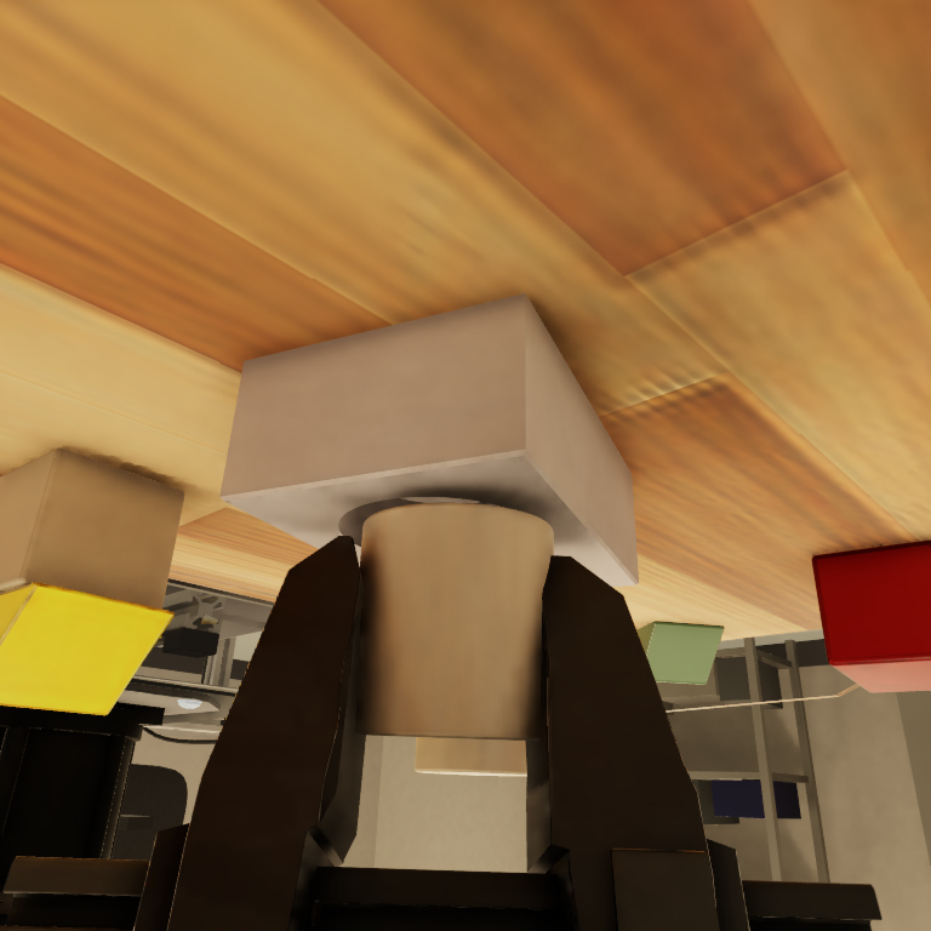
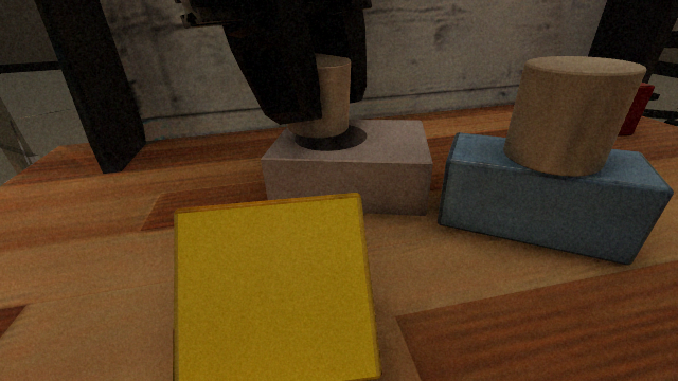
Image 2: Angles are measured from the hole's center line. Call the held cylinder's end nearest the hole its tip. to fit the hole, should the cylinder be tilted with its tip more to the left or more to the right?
right

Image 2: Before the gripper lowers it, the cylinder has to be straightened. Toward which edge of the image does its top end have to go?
Left

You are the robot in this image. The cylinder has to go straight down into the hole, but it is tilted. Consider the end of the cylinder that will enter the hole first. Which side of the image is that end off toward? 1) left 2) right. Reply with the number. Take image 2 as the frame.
1

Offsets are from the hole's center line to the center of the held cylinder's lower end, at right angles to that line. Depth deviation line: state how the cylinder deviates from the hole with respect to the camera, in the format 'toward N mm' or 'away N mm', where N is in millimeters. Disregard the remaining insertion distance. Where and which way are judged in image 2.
away 7.9 mm

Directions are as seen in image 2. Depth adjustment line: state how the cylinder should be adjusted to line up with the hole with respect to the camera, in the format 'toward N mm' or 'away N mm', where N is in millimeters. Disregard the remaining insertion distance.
toward 7.9 mm

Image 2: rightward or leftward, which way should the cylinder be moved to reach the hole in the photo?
rightward

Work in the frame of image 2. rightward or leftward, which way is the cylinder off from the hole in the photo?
leftward

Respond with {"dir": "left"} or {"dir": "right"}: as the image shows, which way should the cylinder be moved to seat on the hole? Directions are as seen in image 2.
{"dir": "right"}

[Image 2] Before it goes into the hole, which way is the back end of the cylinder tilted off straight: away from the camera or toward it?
The back end is tilted 2° toward the camera.
